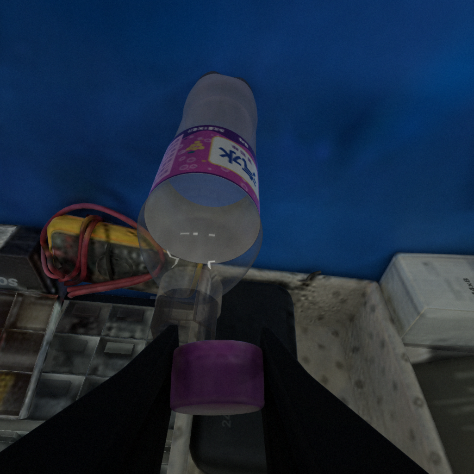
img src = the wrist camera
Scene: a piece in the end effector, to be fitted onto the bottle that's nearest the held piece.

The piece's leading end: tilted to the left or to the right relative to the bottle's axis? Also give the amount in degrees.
4.6° left
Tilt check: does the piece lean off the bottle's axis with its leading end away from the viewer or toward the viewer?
Toward
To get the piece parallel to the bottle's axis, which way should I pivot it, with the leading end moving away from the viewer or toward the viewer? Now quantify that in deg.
11.0° away
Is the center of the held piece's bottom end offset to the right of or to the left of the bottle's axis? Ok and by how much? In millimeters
12.8 mm right
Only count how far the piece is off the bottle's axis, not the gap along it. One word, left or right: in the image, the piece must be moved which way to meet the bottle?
left
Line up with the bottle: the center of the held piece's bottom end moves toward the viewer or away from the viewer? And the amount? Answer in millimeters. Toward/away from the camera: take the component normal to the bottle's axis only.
5.8 mm away
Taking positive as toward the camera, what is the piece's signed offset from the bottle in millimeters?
+5.8 mm
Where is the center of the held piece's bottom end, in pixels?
(218, 353)
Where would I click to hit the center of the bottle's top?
(183, 336)
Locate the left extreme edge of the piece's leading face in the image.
(172, 352)
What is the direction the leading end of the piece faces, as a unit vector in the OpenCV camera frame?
[-0.02, -0.81, 0.58]
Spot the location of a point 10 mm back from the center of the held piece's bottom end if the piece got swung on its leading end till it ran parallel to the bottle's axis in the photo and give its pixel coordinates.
(215, 383)
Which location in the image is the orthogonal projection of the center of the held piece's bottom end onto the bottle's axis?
(179, 357)
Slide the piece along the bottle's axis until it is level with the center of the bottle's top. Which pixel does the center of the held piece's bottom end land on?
(219, 331)
